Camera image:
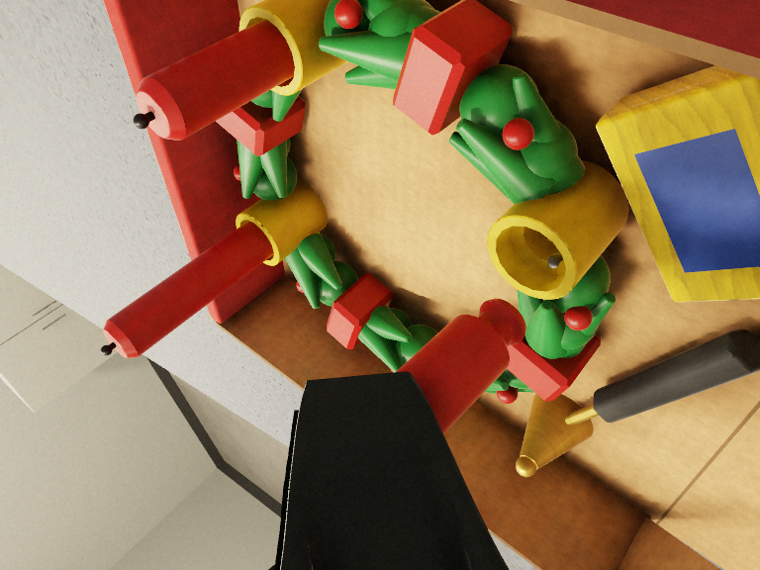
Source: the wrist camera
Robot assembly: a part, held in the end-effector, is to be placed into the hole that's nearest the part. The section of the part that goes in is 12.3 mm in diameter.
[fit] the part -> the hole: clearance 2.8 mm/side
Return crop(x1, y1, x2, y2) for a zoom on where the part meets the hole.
crop(350, 190, 640, 480)
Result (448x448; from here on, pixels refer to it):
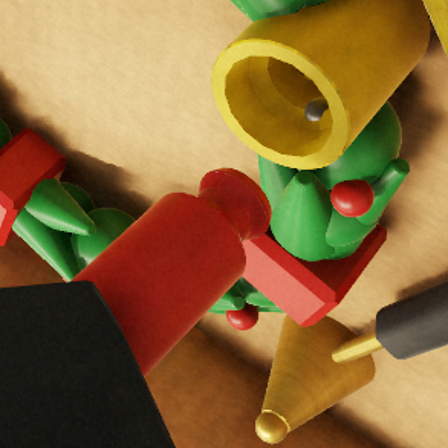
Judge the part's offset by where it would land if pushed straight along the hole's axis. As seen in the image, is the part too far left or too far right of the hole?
Too far right
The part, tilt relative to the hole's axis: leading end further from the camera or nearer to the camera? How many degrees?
nearer, 2°
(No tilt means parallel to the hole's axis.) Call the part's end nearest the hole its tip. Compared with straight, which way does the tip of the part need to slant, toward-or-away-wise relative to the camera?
Away from the camera
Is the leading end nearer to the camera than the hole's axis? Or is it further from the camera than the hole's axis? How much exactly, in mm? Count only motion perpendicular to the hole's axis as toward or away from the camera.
further, 5.0 mm
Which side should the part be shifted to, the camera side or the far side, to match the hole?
The camera side, 5.0 mm.
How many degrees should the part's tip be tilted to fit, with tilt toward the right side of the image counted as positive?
-3°
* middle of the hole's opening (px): [276, 107]
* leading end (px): [241, 197]
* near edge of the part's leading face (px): [257, 179]
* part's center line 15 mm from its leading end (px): [179, 257]
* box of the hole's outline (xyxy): [225, 55, 332, 156]
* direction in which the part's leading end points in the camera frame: [0.69, -0.55, 0.47]
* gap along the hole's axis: 13.6 mm
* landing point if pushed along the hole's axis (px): [287, 145]
